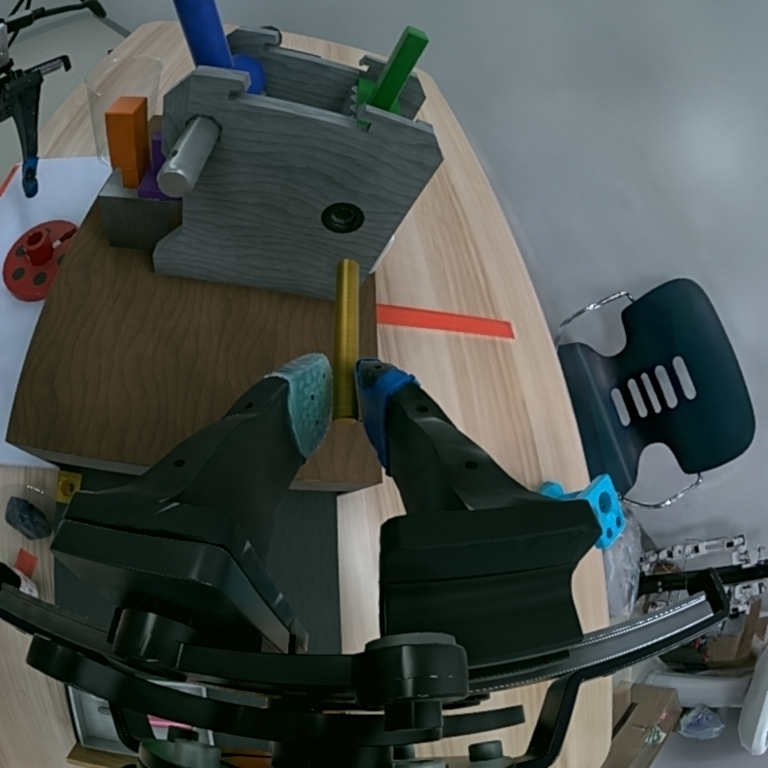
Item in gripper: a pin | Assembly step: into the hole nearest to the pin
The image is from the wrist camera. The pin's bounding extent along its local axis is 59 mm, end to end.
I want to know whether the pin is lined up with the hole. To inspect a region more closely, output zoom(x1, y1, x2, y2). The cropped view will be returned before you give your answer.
zoom(300, 180, 460, 340)
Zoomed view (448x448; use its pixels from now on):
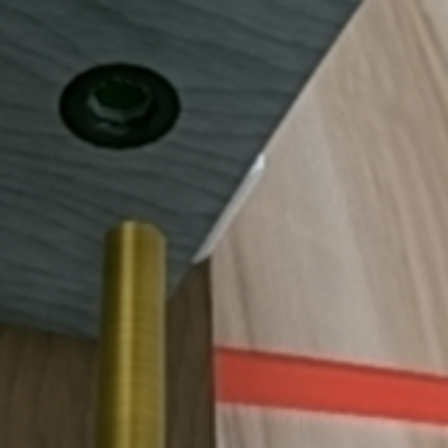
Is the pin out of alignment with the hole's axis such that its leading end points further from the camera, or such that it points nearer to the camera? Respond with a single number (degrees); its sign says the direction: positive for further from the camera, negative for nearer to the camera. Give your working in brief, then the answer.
If it were straight, the pin would be seen about 50° from end-on
It's seen about 50° from end-on
Its tail end leans 50 - 50 = 0°
So: 0
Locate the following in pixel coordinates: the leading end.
[133, 238]
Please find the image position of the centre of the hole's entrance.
[120, 107]
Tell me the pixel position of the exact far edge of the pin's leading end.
[132, 257]
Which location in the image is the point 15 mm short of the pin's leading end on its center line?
[131, 329]
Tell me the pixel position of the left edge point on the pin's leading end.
[103, 237]
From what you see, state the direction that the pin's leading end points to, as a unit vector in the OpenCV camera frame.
[-0.03, -0.93, 0.38]
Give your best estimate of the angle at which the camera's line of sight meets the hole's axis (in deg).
43
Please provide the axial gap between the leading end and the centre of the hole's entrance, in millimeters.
25.8
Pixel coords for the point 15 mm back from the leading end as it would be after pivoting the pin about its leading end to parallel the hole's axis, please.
[129, 330]
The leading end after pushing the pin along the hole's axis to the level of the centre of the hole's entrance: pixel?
[140, 107]
